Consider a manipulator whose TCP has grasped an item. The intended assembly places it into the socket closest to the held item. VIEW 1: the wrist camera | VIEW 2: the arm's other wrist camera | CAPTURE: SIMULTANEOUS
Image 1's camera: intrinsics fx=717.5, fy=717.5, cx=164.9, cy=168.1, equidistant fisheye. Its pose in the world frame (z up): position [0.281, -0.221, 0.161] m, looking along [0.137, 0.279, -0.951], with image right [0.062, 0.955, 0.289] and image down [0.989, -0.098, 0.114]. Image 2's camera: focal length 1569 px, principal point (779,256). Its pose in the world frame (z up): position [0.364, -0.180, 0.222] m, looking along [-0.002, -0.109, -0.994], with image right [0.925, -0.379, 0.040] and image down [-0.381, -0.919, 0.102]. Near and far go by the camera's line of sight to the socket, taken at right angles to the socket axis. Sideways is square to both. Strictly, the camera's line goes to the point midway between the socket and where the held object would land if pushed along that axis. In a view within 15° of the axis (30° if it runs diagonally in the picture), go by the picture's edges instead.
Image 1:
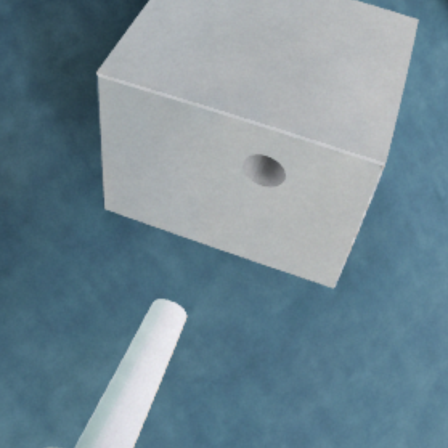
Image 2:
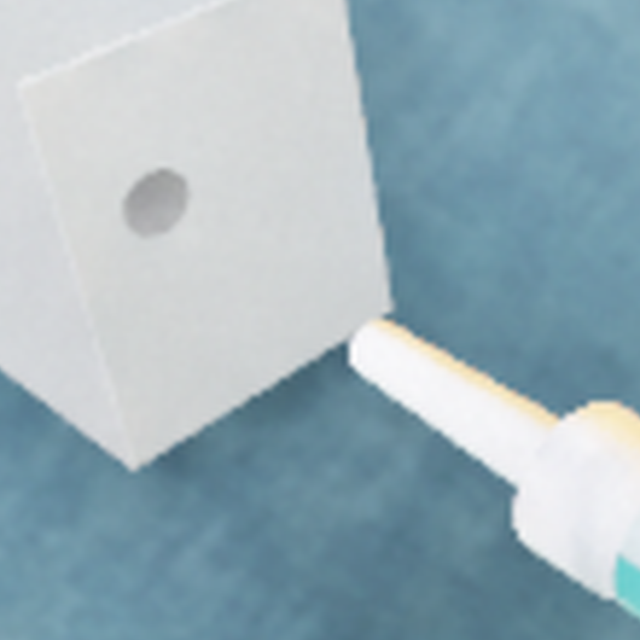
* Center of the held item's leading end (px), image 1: (169,310)
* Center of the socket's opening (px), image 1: (263,171)
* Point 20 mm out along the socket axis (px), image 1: (228,255)
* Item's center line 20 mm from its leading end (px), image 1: (120,415)
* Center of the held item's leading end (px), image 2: (371,345)
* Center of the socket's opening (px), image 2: (156,203)
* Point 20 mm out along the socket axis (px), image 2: (268,272)
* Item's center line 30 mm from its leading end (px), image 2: (573,474)
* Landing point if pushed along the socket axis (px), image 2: (189,231)
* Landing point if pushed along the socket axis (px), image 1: (233,172)

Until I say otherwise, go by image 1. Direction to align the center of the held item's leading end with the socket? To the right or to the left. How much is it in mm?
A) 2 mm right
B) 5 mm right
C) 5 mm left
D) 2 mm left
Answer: B

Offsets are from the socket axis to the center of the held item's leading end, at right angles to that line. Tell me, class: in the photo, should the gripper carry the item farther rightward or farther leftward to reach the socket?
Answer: It should carry it farther rightward.

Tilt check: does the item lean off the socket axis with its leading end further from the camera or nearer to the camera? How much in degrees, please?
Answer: Further, 1 deg

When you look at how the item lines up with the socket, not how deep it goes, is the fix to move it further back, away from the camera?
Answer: No
